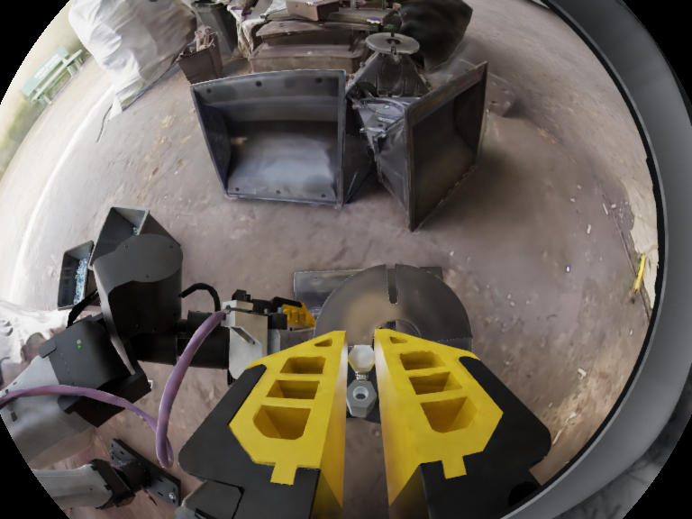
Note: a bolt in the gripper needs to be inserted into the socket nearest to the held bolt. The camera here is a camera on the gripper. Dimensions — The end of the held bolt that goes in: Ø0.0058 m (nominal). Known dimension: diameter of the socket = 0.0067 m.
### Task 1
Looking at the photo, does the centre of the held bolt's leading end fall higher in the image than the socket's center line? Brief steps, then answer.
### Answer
Leading end at [361, 376], socket at [360, 393]
Gap along the axis ≈ 17.4 mm
Pushed straight in, it lands at [361, 385]
Its miss has a component of 7.5 px toward the top of the picture
Scale that way ≈ 1.82 px/mm
Offset = 7.5 / 1.82 = 4.1 mm
Answer: yes
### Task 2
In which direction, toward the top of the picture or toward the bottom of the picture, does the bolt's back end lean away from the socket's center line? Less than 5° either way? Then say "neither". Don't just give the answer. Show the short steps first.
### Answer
Leading end at [361, 376]
20 mm back along its center line: [362, 360]
If it were straight, that would be at [362, 362]
The difference has a component of 2.5 px toward the top of the picture
At about 2.35 px/mm, that's 2.5 / 2.35 = 1.1 mm
Its back end leans asin(1.1 / 20) = 3° that way, so its leading end points toward the bottom of the picture
Answer: neither
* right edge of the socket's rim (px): [367, 393]
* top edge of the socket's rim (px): [360, 387]
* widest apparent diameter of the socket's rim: 13 px
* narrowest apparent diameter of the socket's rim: 12 px
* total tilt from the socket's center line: 3°
